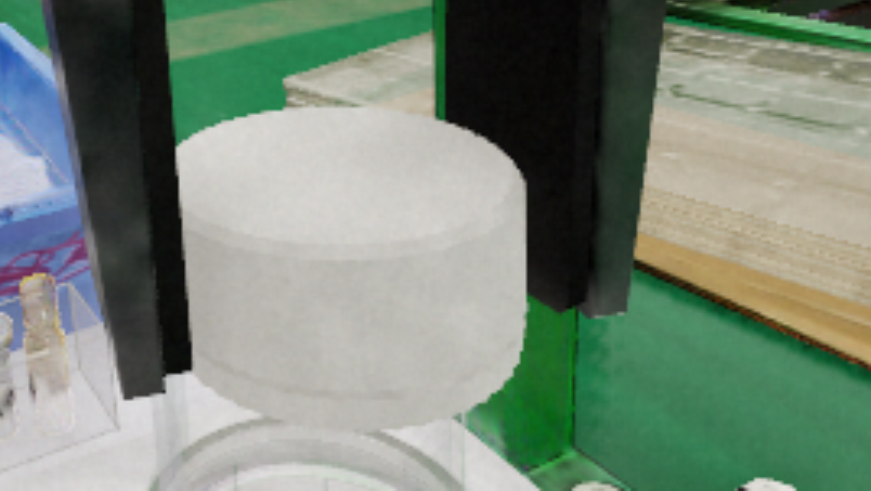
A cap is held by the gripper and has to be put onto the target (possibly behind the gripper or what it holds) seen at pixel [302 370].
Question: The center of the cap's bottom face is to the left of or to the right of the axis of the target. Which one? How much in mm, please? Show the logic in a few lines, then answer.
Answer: Leading end at (335, 315), target at (302, 370)
Gap along the axis ≈ 2.6 mm
Pushed straight on, it lands at (336, 336)
Its miss has a component of 35.3 px to the right
Scale that way ≈ 9.31 px/mm
Offset = 35.3 / 9.31 = 3.8 mm
=> Right, 3.8 mm
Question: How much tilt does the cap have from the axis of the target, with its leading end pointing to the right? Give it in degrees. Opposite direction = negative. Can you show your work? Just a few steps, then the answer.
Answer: Leading end at (335, 315)
10 mm back along its center line: (331, 235)
If it were straight, that would be at (332, 235)
The difference has a component of 0.3 px to the left
At about 9.37 px/mm, that's 0.3 / 9.37 = 0.0 mm
Its rear end leans asin(0.0 / 10) = 0° that way
=> 0
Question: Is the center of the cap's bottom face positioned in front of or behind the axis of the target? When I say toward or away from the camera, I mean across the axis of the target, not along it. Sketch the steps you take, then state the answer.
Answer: Leading end at (335, 315), target at (302, 370)
Gap along the axis ≈ 2.6 mm
Pushed straight on, it lands at (336, 336)
Its miss has a component of 35.6 px away from the viewer
Scale that way ≈ 5.53 px/mm
Offset = 35.6 / 5.53 = 6.4 mm
=> Behind
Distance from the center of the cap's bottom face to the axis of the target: 7.5 mm
